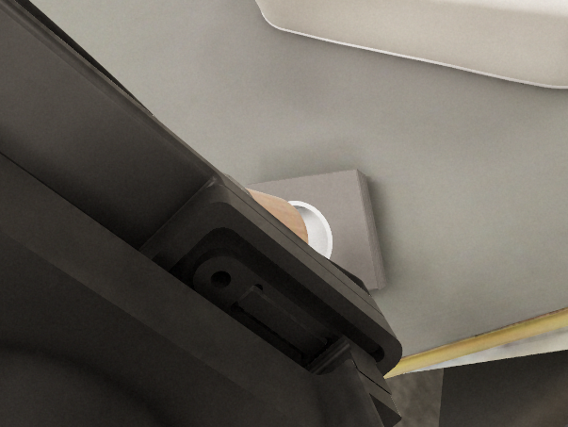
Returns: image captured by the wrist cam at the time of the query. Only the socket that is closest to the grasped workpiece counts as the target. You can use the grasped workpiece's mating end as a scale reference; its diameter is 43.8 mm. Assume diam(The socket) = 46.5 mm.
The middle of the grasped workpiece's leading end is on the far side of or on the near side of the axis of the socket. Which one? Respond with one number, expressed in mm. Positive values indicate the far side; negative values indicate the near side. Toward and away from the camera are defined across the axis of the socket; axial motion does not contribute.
-14.4
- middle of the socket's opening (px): (295, 238)
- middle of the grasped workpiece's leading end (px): (268, 238)
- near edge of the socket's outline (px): (327, 239)
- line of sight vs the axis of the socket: 18.8°
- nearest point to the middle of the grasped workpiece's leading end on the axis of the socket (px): (243, 237)
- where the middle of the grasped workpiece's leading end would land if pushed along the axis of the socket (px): (315, 239)
